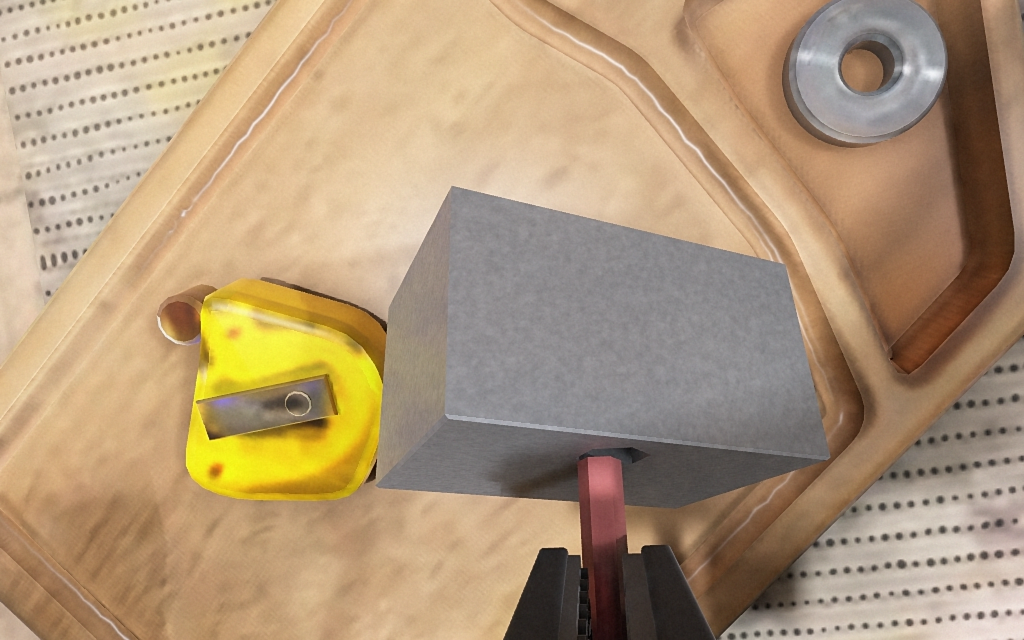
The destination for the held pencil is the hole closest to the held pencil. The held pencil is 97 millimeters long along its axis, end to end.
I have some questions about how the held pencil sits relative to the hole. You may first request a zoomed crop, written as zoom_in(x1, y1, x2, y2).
zoom_in(470, 360, 750, 640)
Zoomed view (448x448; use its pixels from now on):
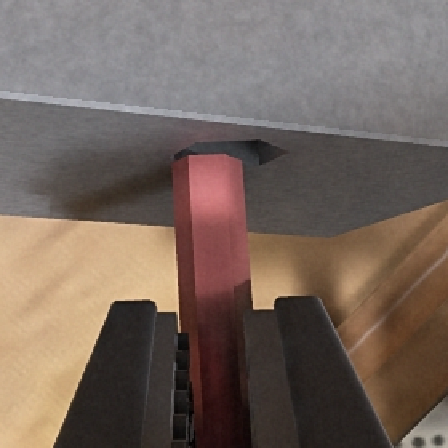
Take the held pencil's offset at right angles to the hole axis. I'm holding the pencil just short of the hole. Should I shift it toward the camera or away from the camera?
I should shift it toward the camera.
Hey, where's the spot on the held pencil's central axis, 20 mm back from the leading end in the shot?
[218, 358]
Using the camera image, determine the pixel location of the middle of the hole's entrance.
[229, 154]
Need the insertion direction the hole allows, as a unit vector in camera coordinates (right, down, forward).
[-0.02, -0.89, 0.45]
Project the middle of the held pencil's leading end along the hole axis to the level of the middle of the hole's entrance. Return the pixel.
[206, 161]
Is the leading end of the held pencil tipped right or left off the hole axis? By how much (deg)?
right, 1°
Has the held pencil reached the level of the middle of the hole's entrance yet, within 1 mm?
yes
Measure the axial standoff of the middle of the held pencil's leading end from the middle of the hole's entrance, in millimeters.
0.1 mm
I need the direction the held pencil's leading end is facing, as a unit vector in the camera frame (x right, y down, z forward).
[-0.01, -0.90, 0.43]
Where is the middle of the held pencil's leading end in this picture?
[206, 162]
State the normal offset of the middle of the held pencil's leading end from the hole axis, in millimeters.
3.3 mm
